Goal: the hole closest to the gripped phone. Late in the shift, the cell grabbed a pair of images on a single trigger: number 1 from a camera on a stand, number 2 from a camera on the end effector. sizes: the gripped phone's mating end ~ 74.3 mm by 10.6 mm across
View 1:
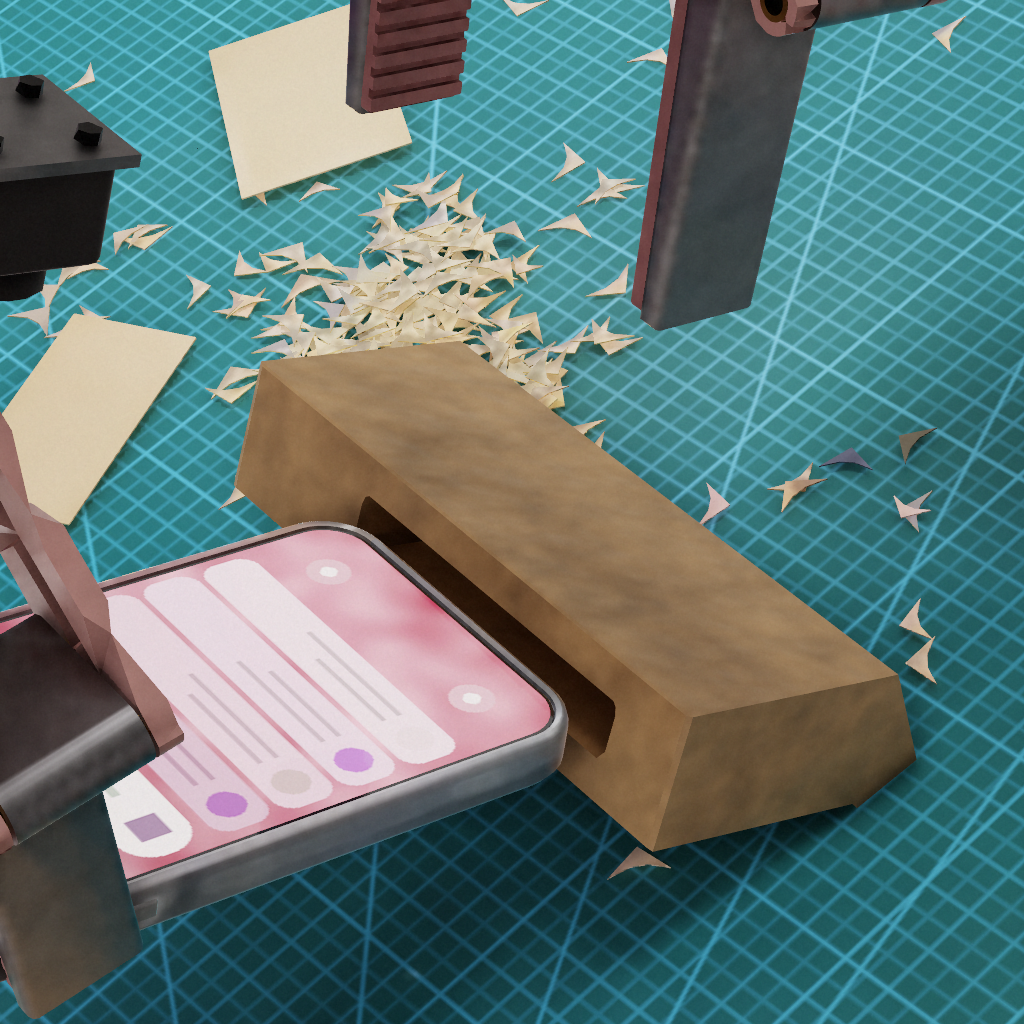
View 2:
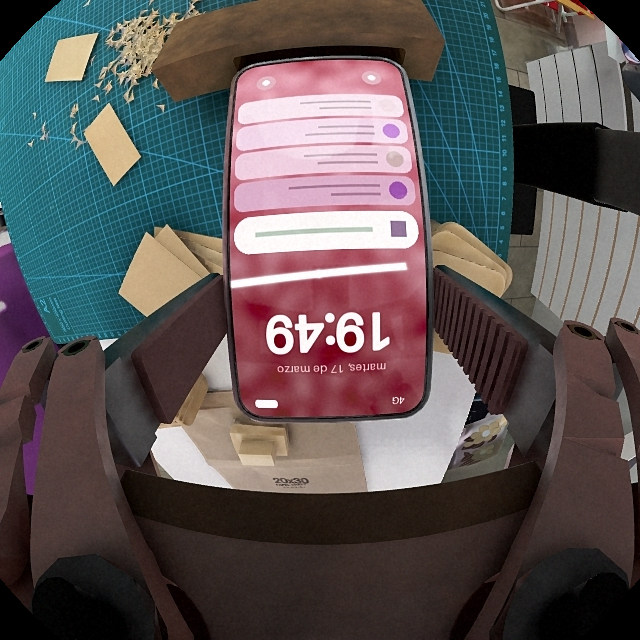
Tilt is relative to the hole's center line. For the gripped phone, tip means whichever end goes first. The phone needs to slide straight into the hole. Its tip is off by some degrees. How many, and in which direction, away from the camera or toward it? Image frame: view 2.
8 degrees, toward the camera.
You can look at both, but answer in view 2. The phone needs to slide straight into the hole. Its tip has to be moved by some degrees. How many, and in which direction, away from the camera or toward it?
8 degrees, away from the camera.
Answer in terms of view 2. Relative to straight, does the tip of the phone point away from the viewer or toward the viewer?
toward
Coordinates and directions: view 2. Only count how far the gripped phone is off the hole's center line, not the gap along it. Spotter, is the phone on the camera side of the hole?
No
